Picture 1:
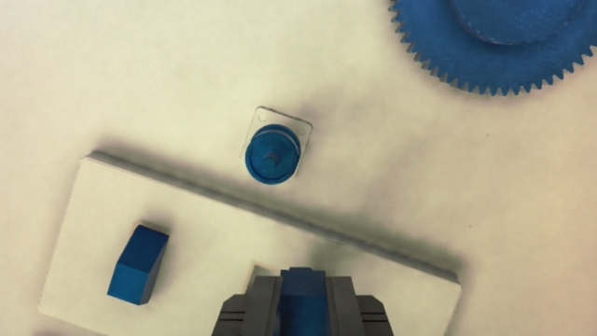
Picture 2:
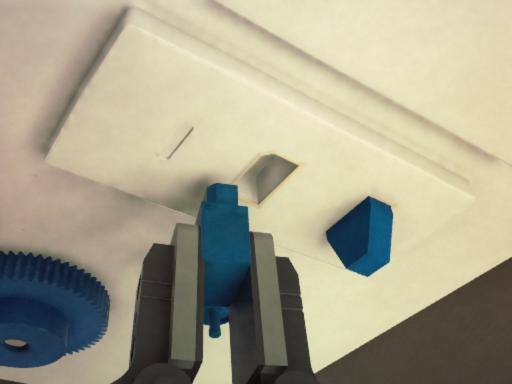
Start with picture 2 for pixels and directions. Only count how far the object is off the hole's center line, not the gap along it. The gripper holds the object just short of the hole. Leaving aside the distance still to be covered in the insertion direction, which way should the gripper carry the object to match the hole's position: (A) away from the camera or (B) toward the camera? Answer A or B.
B
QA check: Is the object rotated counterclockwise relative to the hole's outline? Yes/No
Yes
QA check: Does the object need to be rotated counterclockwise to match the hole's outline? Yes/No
No
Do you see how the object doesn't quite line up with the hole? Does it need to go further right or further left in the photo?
It needs to go further right.
